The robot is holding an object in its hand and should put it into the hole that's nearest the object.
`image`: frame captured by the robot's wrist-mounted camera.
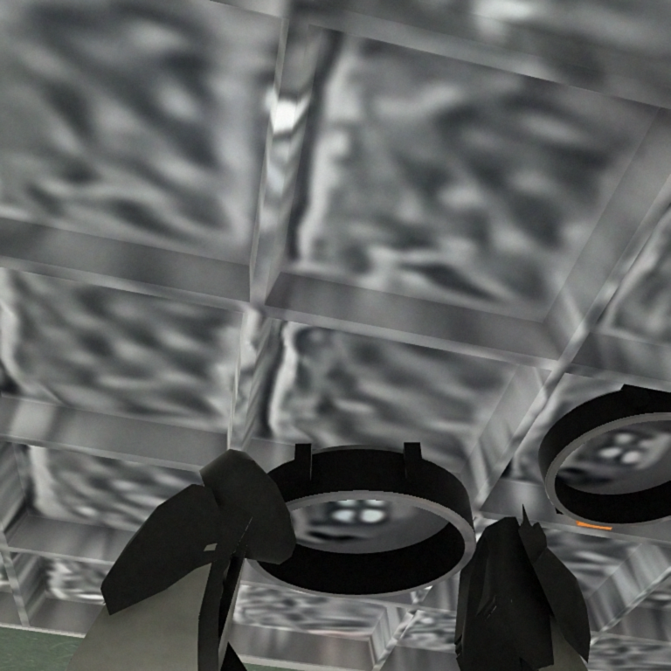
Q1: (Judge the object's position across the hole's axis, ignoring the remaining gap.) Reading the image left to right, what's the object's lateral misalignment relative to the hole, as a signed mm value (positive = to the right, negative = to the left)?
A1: -5.2 mm

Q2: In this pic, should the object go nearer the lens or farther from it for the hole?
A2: Farther

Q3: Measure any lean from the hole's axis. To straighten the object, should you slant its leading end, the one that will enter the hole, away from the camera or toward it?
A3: away

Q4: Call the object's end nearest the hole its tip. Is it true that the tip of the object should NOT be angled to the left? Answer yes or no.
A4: yes

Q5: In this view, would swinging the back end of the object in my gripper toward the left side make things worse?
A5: No

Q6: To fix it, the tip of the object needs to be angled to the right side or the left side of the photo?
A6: It needs to be angled to the right side.
